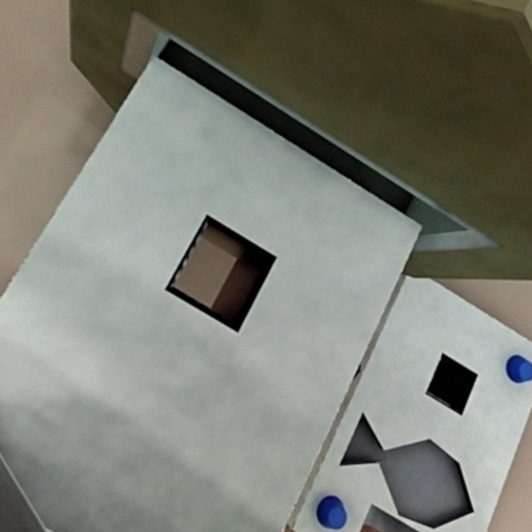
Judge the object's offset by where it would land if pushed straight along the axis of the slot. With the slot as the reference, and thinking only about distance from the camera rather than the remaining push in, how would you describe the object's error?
Further from the camera than the target
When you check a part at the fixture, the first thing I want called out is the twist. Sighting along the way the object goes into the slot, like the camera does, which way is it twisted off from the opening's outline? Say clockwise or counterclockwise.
clockwise
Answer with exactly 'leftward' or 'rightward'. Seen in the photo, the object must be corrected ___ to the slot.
rightward
